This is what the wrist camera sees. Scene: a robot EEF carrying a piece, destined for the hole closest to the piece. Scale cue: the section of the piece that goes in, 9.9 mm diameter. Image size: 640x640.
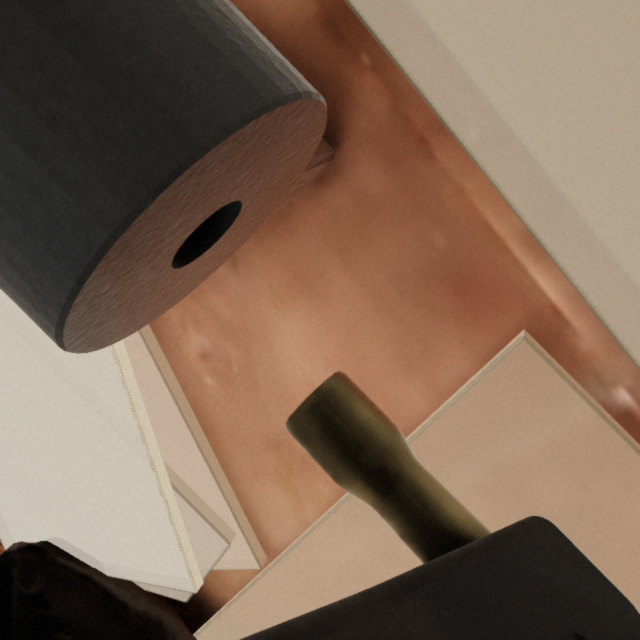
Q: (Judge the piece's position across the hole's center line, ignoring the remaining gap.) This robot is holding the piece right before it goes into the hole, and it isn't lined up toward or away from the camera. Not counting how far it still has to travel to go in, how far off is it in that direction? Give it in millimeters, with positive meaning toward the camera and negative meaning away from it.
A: +3.7 mm
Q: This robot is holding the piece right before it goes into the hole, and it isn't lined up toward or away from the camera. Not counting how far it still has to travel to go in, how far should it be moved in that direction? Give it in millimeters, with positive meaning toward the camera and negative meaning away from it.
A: -3.7 mm
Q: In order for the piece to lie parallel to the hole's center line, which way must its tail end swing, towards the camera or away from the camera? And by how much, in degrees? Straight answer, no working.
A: away, 13°
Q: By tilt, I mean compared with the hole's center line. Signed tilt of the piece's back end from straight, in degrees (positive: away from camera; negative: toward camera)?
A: -13°
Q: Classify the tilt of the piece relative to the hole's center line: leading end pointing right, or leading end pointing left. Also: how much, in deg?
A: 0°
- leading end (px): [311, 396]
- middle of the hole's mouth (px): [207, 235]
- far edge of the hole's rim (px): [214, 244]
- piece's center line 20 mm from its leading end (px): [431, 521]
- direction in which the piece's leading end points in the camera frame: [-0.70, -0.69, 0.20]
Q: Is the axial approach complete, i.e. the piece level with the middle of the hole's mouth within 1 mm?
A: no
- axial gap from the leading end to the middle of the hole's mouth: 24.0 mm
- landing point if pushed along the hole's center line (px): [173, 257]
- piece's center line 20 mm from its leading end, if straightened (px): [424, 510]
